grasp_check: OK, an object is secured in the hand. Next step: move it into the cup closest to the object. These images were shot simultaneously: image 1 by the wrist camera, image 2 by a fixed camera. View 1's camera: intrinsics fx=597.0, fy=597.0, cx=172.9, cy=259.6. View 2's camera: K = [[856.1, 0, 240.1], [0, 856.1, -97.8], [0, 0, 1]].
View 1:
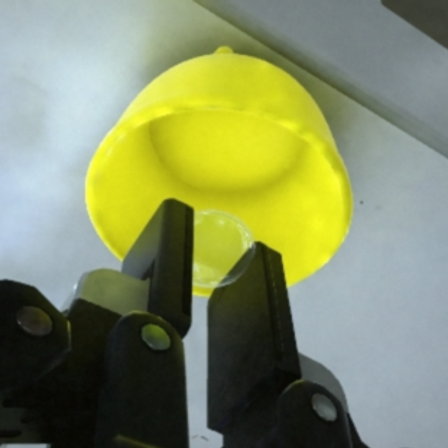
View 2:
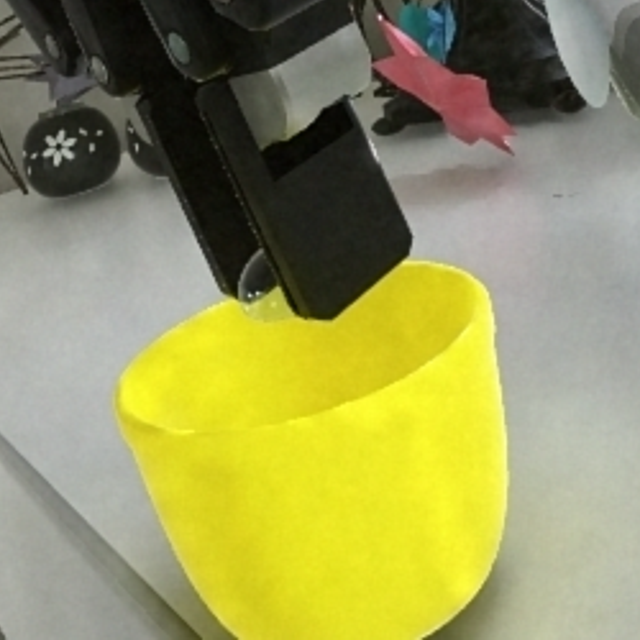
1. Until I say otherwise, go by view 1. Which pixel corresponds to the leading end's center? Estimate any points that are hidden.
[209, 241]

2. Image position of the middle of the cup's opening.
[214, 215]

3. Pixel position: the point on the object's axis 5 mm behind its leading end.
[209, 255]

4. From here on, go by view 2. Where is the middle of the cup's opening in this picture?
[298, 333]

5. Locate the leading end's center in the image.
[302, 291]

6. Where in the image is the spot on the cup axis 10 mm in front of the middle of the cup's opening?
[281, 267]

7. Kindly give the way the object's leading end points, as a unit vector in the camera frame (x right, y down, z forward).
[0.42, 0.91, -0.04]

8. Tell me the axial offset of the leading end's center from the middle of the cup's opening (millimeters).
5 mm

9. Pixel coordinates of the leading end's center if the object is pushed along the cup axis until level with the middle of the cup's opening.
[310, 323]

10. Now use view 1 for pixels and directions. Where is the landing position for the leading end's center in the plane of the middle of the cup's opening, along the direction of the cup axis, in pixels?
[211, 226]

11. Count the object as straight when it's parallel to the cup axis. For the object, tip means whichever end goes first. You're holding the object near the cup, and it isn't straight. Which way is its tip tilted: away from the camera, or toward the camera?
away

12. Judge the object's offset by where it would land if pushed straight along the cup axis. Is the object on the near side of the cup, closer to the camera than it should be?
No

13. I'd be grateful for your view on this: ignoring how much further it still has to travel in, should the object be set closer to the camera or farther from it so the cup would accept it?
closer

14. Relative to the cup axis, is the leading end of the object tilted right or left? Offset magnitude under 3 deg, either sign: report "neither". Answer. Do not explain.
left

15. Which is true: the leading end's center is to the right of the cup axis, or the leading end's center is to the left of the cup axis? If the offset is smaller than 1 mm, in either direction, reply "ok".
ok

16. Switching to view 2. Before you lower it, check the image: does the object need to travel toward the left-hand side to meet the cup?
Yes

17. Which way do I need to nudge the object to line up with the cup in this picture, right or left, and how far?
Left, 2 mm
